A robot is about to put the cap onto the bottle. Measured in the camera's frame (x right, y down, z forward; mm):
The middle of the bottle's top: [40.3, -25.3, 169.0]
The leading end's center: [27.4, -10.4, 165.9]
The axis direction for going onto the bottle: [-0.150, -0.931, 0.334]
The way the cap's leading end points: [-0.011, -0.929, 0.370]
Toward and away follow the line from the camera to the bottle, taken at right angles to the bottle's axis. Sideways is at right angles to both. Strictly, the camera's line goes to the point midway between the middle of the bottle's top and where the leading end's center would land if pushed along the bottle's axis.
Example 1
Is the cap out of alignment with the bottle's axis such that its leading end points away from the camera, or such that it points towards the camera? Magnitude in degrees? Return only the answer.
away, 4°
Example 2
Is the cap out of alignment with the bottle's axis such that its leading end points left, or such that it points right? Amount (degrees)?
right, 7°
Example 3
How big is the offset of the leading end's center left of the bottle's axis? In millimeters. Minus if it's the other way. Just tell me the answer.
15.1
